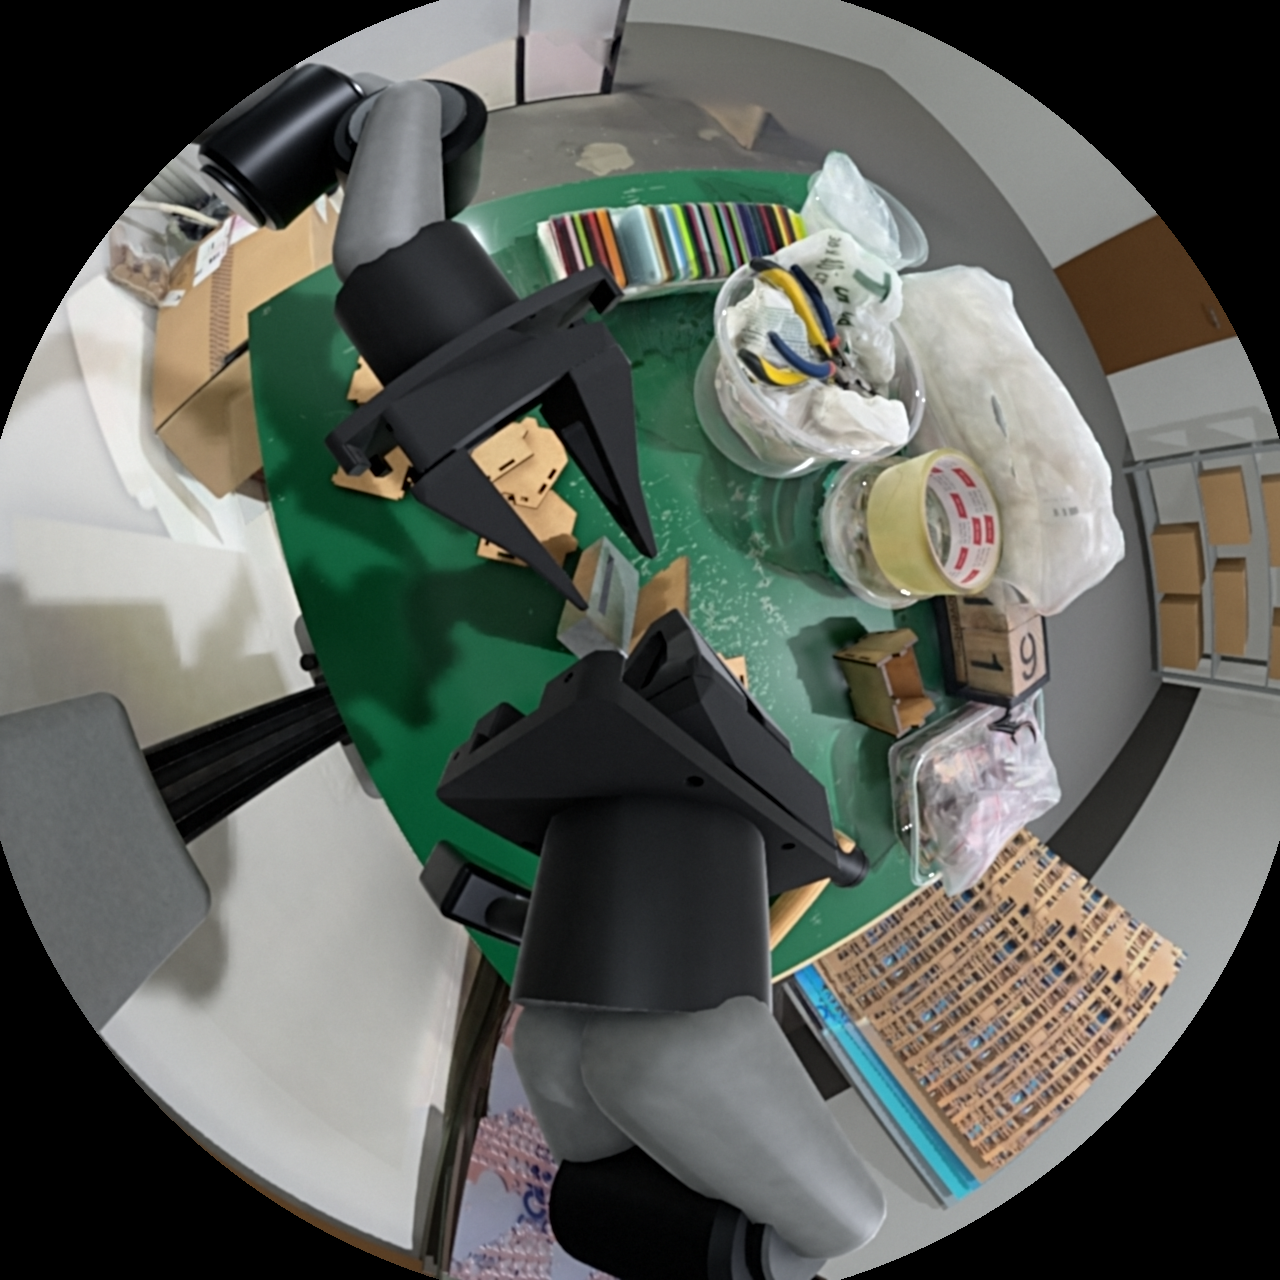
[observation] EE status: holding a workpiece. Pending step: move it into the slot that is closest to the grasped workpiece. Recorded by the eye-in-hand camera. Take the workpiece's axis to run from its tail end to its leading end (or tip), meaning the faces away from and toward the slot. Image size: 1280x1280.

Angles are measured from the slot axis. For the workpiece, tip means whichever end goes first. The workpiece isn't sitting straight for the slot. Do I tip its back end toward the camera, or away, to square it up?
Away
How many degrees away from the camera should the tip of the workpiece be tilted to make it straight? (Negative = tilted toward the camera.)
-7°
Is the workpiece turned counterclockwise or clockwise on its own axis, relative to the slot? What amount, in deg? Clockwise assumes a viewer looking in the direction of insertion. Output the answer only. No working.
0 degrees
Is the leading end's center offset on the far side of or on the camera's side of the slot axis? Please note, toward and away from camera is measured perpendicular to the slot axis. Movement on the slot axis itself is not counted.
camera's side
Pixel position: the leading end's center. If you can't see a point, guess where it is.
(635, 623)
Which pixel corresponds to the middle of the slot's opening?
(607, 581)
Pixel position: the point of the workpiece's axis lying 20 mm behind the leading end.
(668, 600)
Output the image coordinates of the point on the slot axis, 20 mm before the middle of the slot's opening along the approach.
(638, 558)
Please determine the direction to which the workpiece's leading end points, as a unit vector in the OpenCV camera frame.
[-0.73, 0.48, 0.49]
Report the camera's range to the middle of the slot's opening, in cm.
23.2 cm
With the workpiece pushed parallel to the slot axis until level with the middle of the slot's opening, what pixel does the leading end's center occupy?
(625, 630)
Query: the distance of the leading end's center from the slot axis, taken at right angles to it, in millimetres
29.7
